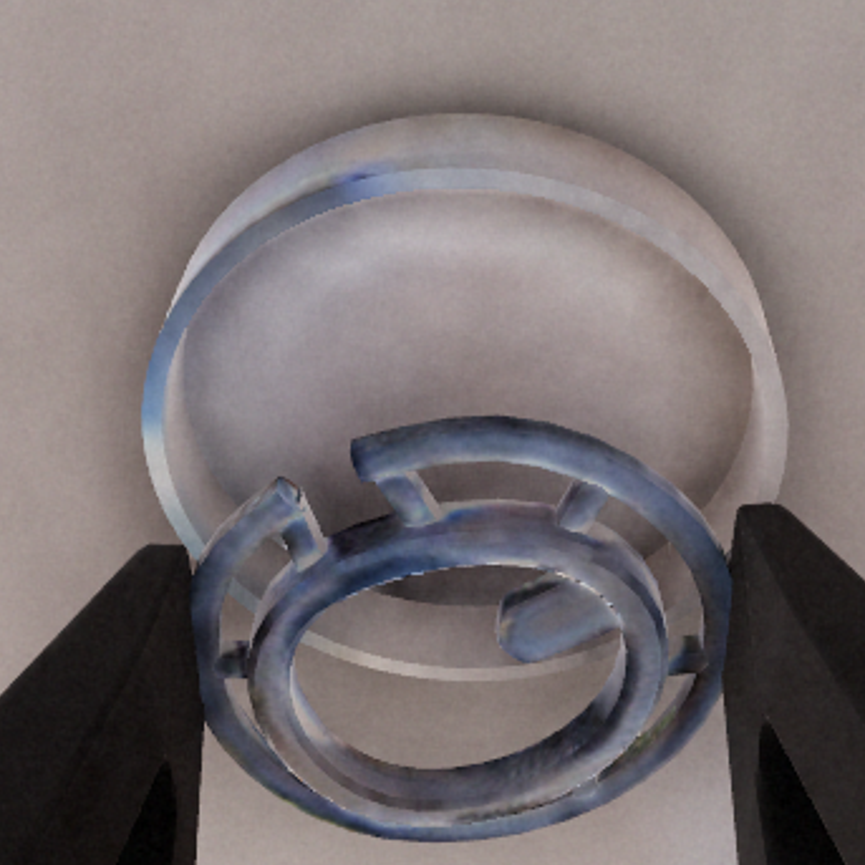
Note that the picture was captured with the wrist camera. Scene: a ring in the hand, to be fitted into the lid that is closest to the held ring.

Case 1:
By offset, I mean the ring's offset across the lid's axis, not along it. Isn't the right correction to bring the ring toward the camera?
Yes

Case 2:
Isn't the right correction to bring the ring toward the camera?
Yes

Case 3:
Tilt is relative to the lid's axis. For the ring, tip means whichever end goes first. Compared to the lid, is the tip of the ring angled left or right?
Left.

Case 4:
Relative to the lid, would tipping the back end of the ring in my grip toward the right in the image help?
No

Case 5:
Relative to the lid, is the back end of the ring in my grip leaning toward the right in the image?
Yes
